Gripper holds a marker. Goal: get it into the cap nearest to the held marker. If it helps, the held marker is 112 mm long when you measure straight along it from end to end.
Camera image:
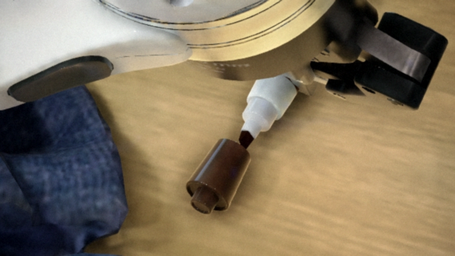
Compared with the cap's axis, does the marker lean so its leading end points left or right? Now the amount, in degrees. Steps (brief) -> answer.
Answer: Leading end at (241, 148)
30 mm back along its center line: (275, 91)
If it were straight, that would be at (274, 90)
The difference has a component of 0.2 px right
At about 2.48 px/mm, that's 0.2 / 2.48 = 0.1 mm
Its back end leans asin(0.1 / 30) = 0° that way
Answer: 0°
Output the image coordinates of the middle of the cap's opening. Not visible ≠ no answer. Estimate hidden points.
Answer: (233, 150)
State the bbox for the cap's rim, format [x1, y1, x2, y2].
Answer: [218, 139, 249, 161]
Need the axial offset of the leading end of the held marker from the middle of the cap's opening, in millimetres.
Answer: 2.8 mm
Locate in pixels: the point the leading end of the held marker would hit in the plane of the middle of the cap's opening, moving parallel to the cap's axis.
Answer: (238, 153)
